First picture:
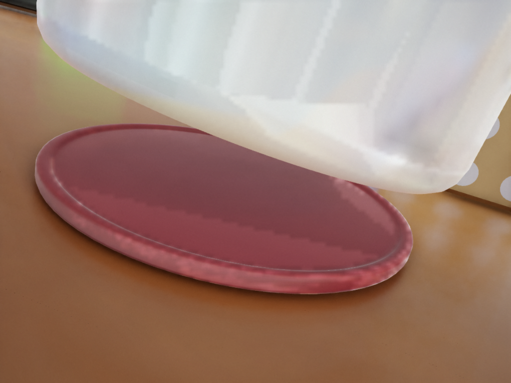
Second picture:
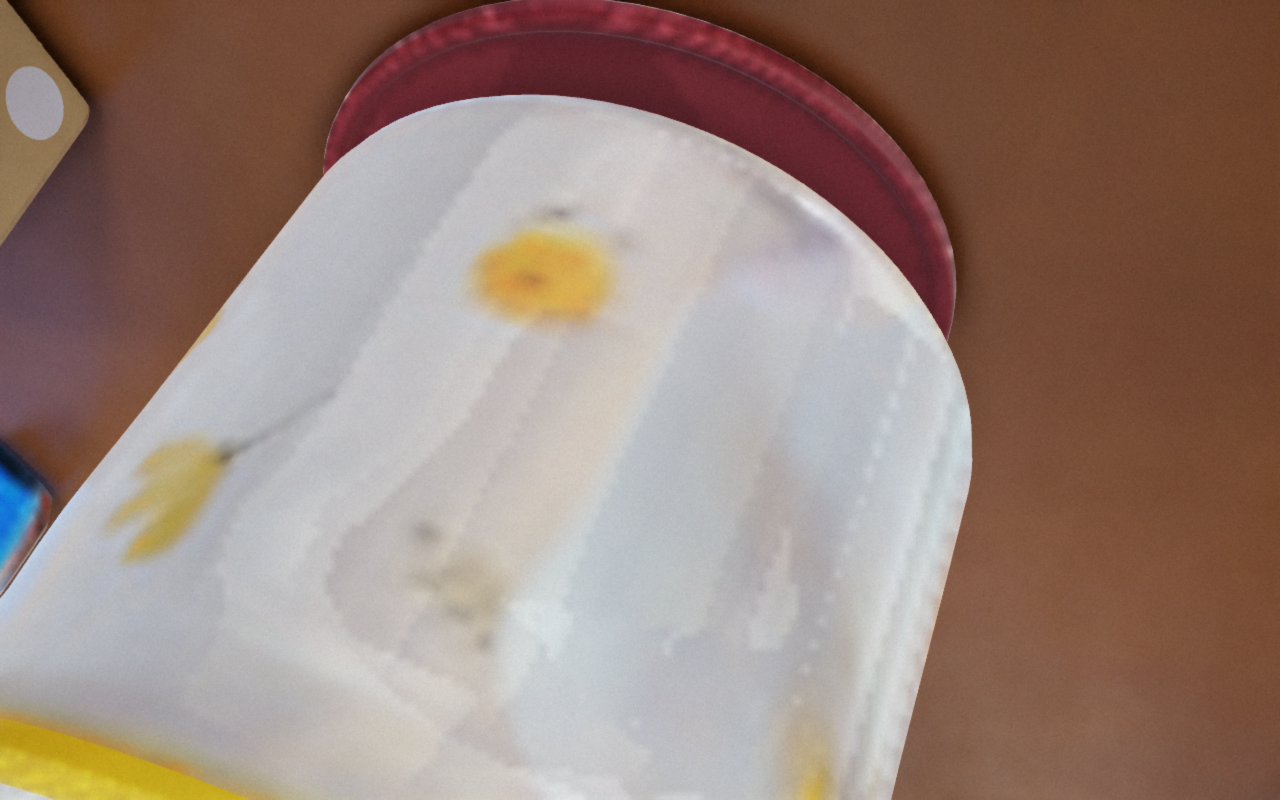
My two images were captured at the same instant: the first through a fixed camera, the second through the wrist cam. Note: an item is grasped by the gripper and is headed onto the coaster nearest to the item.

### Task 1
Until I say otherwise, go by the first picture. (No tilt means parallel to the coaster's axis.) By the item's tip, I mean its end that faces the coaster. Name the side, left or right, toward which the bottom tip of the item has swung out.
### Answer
left

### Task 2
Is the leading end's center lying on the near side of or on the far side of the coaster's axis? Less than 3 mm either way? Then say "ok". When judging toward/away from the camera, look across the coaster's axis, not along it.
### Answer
Near side

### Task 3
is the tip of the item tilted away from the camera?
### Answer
no

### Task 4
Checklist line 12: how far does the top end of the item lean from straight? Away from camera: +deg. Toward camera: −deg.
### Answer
2°
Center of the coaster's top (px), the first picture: (235, 176)
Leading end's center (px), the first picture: (253, 110)
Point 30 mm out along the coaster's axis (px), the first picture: (264, 55)
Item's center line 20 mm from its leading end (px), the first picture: (286, 19)
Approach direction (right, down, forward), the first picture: [-0.23, 0.91, 0.34]
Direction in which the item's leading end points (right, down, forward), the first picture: [-0.35, 0.89, 0.30]
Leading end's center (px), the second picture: (630, 368)
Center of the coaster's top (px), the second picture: (627, 278)
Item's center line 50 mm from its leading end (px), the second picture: (470, 697)
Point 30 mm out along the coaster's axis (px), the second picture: (568, 452)
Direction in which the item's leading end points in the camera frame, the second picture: [0.34, -0.72, 0.61]
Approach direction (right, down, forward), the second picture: [0.24, -0.79, 0.56]
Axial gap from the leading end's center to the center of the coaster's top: 18.3 mm
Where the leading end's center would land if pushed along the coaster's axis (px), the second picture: (663, 264)
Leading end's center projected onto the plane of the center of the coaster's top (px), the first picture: (235, 185)
